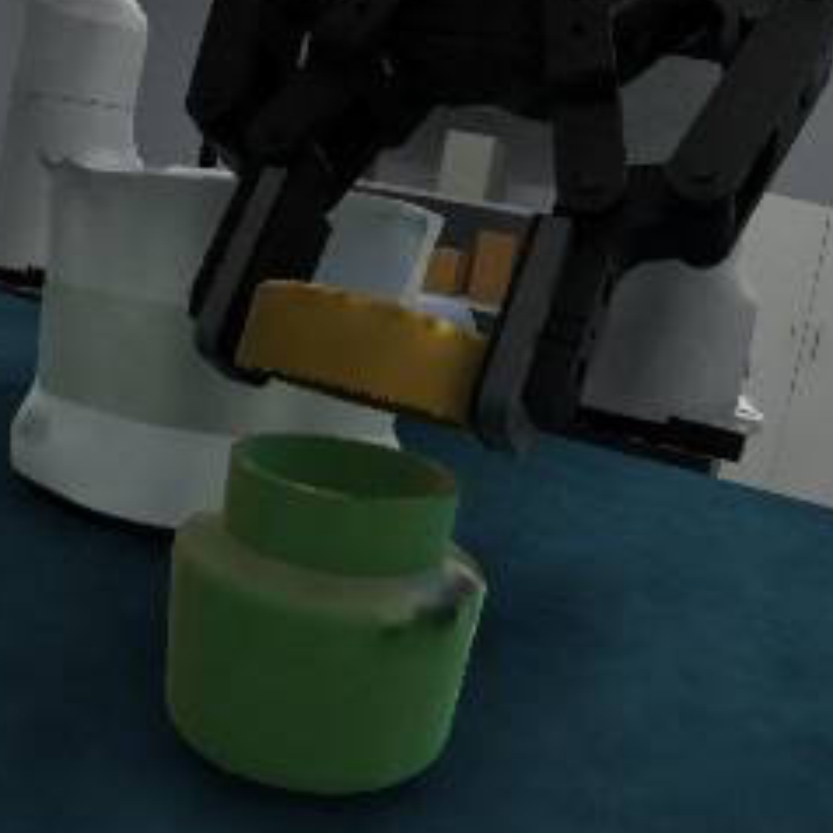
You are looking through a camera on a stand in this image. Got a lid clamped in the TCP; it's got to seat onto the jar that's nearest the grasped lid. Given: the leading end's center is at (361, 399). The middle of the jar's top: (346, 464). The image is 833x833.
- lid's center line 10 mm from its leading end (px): (376, 345)
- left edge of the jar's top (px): (230, 444)
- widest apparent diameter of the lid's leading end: 264 px
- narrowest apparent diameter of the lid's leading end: 13 px
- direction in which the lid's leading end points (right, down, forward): [-0.26, 0.96, -0.05]
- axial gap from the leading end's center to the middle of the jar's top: 12.1 mm
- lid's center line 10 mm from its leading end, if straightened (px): (371, 344)
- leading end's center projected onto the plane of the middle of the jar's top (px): (350, 464)
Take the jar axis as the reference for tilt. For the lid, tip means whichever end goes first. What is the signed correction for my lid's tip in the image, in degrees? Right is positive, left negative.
6°
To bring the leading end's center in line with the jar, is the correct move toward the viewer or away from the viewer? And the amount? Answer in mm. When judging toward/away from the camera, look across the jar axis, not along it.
Hard to tell from this view: somewhere between 9.0 mm toward and 2.0 mm away. I'd look again from closer, or from another side.
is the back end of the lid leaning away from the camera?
yes
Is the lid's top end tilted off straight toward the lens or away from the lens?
Away from the lens, 14 degrees.
